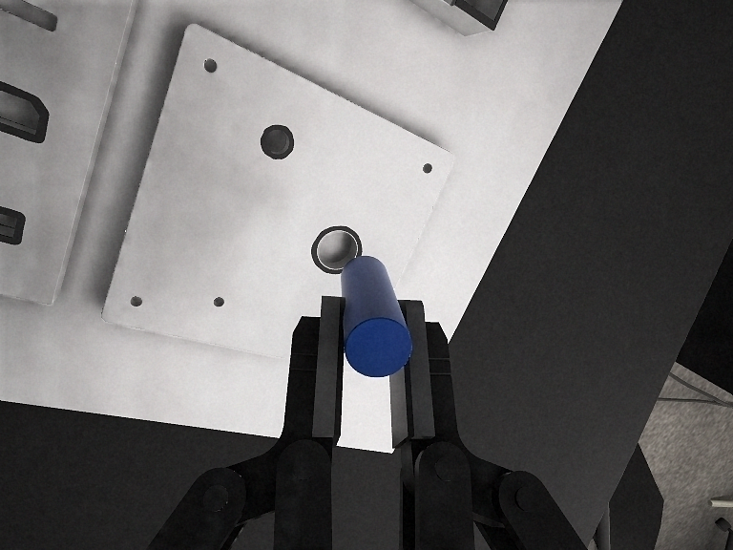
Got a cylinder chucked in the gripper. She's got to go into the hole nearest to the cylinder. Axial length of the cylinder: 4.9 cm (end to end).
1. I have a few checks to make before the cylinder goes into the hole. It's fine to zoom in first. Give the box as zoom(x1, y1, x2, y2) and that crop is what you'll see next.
zoom(240, 170, 440, 370)
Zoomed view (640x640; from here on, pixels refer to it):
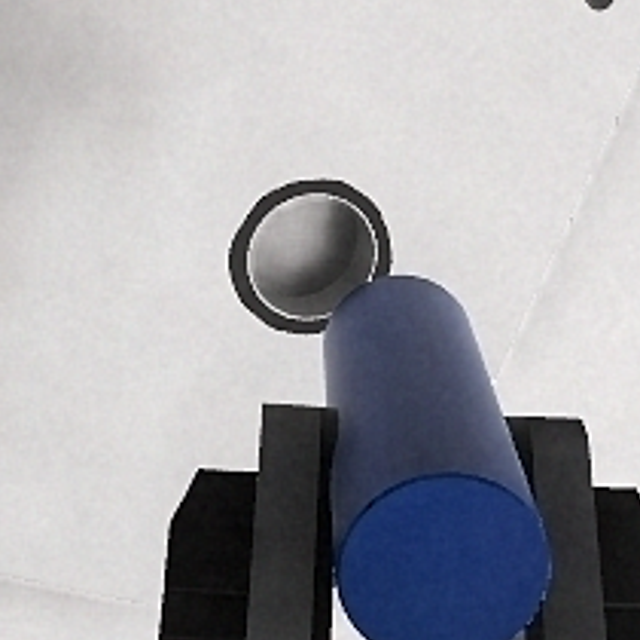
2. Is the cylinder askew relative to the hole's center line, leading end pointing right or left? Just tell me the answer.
right
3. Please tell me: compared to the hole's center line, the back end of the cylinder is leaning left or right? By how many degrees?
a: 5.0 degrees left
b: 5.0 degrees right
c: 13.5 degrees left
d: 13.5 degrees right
c
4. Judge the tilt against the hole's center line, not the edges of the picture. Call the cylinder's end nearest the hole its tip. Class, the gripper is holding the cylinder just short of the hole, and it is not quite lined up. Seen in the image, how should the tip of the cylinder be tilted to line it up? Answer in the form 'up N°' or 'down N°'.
up 2.5°
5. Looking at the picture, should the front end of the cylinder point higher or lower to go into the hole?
higher
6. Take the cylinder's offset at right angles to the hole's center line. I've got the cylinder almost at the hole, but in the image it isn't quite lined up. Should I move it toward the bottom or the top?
bottom
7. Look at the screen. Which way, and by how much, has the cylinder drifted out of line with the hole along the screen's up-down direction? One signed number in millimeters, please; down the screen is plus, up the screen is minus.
-3 mm
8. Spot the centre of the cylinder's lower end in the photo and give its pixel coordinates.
[398, 345]
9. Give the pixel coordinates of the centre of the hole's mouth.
[313, 258]
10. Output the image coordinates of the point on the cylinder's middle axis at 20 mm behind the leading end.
[413, 419]
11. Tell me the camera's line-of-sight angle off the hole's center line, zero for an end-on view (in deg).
23.3
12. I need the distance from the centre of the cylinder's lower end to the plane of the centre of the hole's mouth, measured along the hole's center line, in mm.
40
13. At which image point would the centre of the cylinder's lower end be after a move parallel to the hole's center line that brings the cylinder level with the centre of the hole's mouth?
[306, 234]
